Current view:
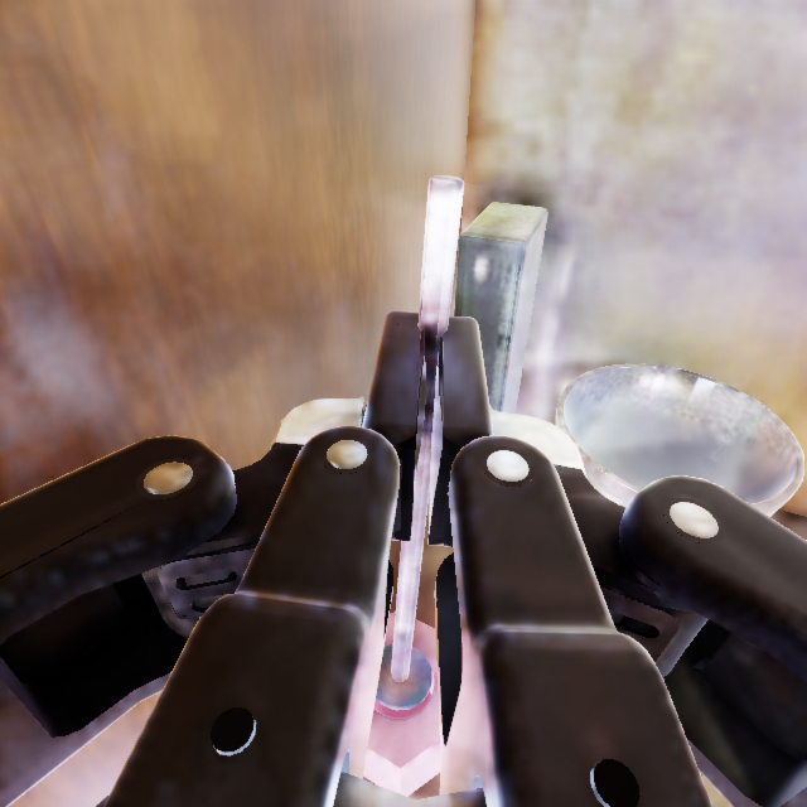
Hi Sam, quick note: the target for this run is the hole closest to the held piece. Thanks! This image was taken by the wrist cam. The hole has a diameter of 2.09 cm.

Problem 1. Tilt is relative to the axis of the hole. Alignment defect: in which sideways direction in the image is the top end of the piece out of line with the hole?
Right

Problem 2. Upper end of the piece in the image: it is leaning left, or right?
right

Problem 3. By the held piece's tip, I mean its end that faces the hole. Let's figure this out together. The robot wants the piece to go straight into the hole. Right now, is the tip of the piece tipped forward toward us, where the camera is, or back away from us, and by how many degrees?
Forward toward us, 4 degrees.

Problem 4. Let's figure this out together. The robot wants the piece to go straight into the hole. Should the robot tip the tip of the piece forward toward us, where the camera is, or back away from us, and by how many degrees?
Back away from us, 4 degrees.
